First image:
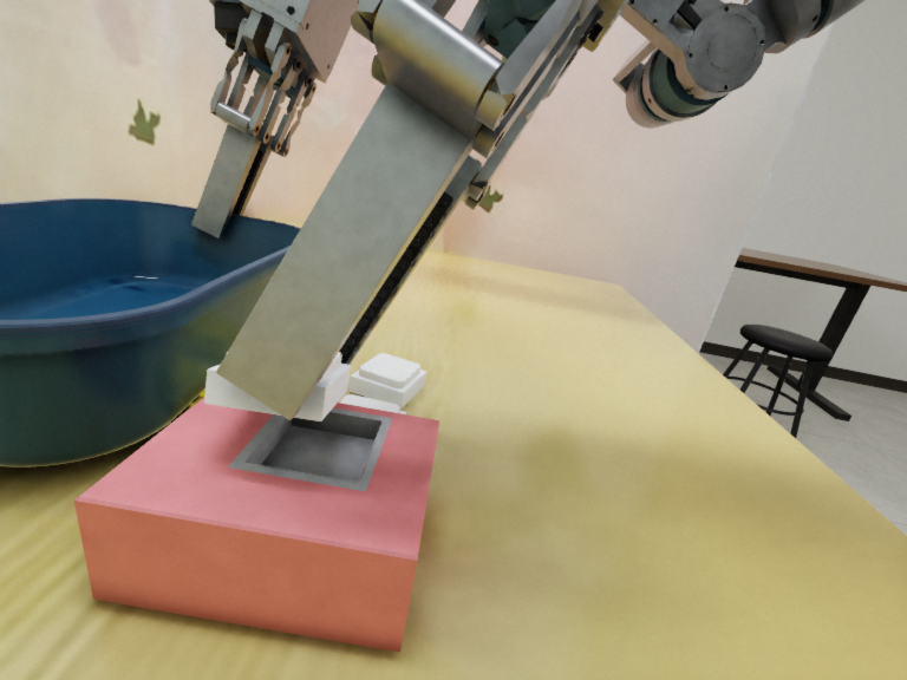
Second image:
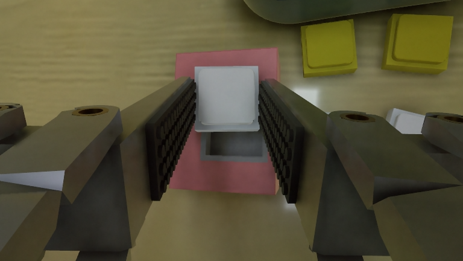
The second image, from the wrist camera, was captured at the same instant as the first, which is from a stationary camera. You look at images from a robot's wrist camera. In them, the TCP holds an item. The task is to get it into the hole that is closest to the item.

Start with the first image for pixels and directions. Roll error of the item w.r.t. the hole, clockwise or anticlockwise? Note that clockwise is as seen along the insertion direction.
anticlockwise

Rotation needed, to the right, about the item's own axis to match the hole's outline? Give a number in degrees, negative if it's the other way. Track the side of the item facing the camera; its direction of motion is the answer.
-3

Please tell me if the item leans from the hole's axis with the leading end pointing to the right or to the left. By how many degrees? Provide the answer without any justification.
4° left
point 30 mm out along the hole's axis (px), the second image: (219, 119)
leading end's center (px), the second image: (227, 101)
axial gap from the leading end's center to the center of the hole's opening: 13.5 mm
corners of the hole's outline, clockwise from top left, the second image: (207, 99), (263, 98), (262, 156), (205, 155)
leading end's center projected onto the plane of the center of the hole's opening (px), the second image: (232, 106)
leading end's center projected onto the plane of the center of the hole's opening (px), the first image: (283, 434)
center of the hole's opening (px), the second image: (233, 127)

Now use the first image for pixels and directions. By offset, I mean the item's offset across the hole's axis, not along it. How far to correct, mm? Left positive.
-11.3 mm
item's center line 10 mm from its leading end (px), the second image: (226, 97)
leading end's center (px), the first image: (284, 397)
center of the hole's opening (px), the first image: (321, 439)
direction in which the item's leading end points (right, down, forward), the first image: [-0.17, 0.98, 0.13]
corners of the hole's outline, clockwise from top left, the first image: (291, 405), (382, 421), (357, 482), (244, 462)
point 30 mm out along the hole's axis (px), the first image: (326, 353)

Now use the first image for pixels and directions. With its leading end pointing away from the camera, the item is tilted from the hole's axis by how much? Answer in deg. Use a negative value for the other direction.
-13

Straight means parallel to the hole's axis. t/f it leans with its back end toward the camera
false
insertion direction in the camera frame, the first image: [-0.17, 0.92, 0.36]
